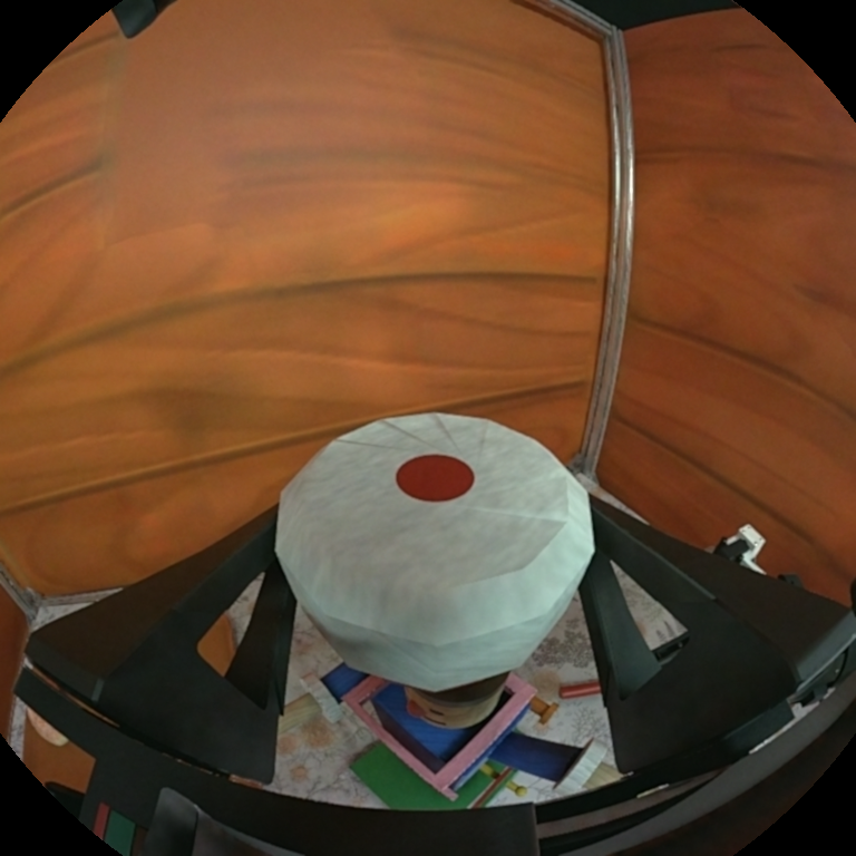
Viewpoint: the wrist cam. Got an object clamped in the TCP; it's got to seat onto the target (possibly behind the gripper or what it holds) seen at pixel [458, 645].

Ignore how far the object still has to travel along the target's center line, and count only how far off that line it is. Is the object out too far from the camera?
No
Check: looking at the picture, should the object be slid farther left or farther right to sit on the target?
Farther right
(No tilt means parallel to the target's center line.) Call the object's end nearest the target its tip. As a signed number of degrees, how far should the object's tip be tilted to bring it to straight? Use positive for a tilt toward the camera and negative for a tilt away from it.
+2°
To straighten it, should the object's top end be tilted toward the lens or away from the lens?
Away from the lens, 2 degrees.
